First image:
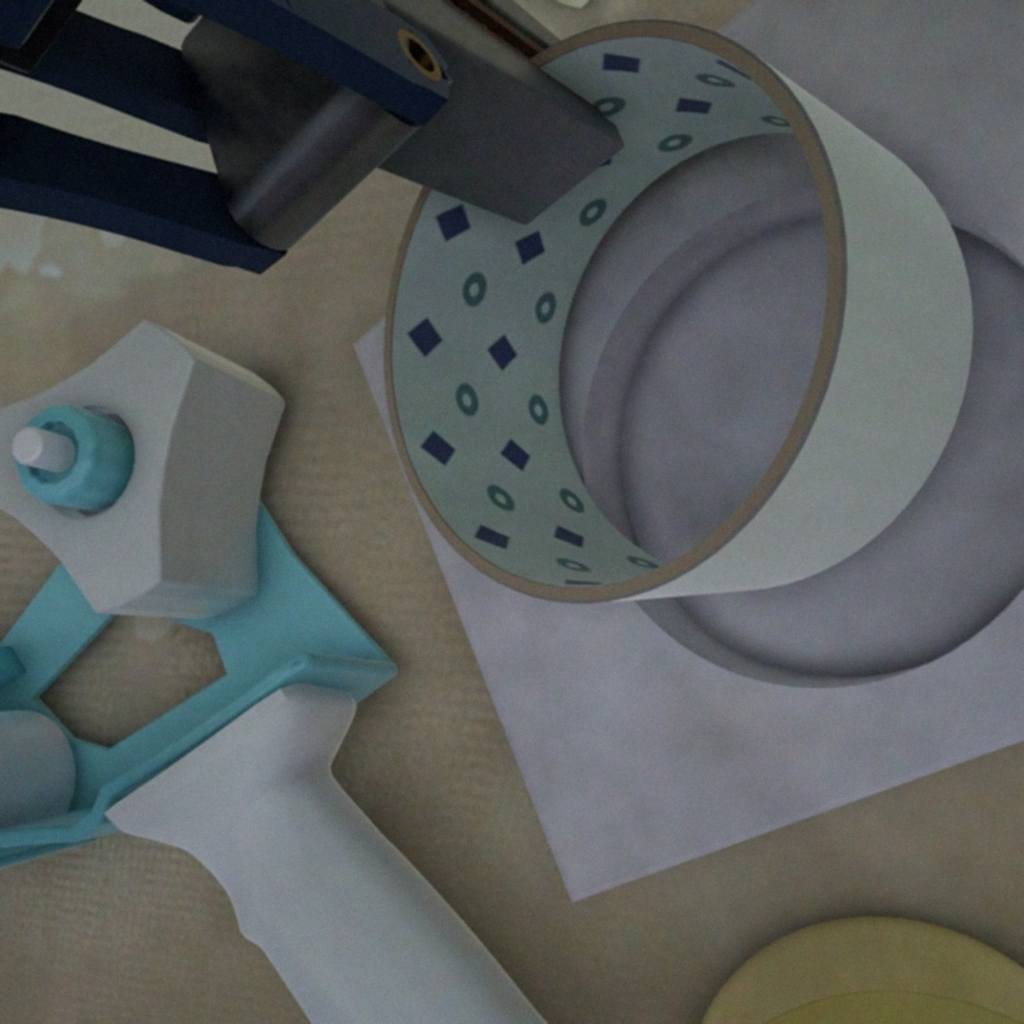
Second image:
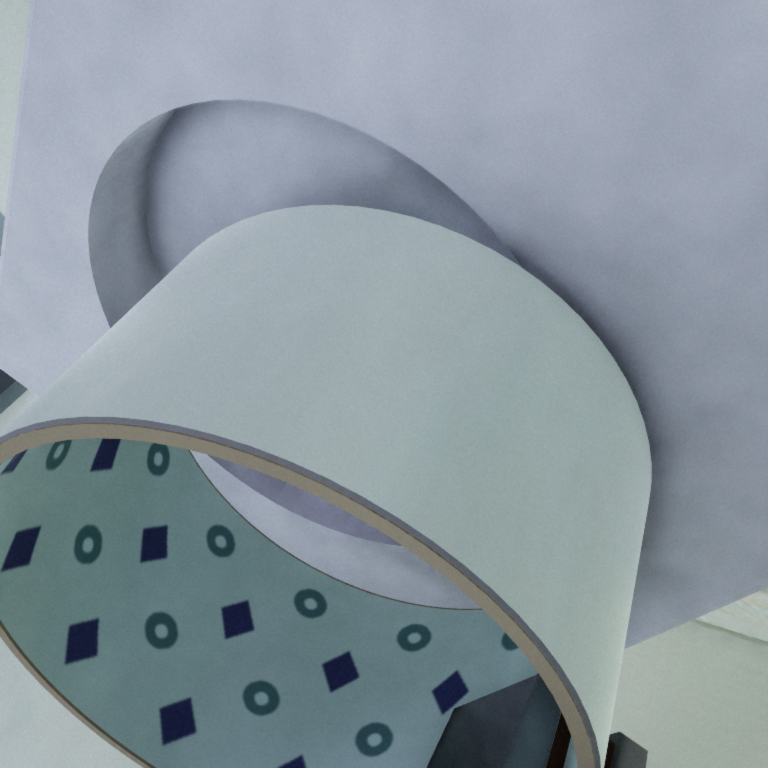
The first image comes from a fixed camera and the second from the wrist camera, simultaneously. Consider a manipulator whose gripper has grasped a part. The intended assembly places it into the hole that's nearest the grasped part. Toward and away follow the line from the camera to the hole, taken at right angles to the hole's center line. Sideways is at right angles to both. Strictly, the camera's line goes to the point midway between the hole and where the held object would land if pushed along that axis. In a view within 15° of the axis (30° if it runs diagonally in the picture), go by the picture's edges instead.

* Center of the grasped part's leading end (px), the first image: [729, 358]
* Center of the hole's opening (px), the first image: [796, 437]
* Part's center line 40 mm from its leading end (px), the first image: [587, 322]
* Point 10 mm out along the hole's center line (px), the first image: [775, 433]
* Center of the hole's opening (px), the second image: [309, 361]
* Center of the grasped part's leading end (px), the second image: [380, 443]
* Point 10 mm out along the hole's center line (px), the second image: [277, 400]
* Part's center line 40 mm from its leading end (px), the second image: [264, 658]
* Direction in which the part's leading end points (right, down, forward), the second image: [0.34, -0.60, 0.73]
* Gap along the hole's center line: 6 mm
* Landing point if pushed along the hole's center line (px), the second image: [397, 417]
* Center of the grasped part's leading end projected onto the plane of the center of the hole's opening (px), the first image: [743, 363]
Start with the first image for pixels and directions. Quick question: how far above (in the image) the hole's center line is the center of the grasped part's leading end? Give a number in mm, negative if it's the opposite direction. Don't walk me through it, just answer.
10
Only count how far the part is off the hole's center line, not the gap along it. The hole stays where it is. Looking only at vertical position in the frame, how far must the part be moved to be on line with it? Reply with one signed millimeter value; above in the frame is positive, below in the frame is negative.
-10 mm
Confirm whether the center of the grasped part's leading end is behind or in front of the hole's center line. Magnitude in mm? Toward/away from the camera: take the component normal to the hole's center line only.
Behind, 14 mm
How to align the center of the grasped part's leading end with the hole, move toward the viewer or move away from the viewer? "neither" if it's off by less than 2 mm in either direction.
Toward
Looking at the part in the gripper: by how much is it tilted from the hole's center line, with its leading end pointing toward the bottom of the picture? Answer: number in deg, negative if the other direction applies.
-2
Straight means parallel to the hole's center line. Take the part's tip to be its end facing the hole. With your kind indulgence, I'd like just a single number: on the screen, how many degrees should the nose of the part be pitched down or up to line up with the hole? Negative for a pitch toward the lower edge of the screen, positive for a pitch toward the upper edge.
-2°
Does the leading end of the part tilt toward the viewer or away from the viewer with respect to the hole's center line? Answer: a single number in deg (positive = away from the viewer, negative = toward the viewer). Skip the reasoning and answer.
-6
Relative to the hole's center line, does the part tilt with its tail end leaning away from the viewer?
Yes
